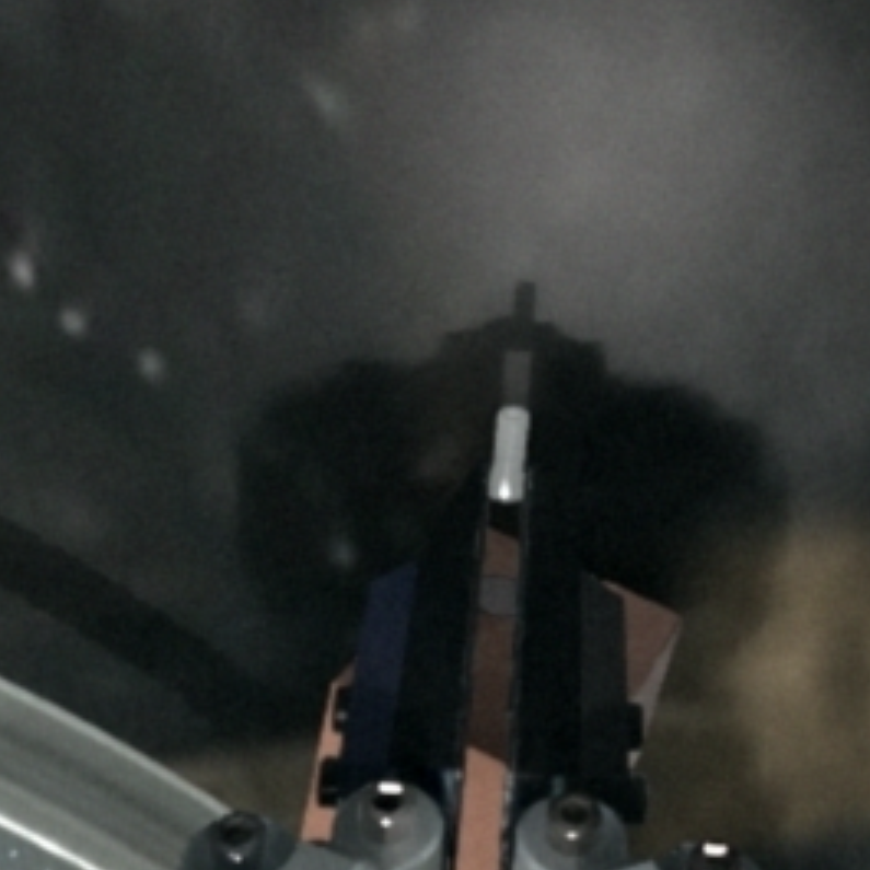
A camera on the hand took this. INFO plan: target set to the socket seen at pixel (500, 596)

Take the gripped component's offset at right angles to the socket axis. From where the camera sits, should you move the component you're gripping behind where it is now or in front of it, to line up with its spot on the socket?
Behind
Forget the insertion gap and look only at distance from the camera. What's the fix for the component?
Move it away from the camera.
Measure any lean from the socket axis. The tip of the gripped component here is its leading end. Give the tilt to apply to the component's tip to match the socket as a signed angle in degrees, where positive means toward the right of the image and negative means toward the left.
-7°
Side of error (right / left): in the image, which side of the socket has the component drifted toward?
Left
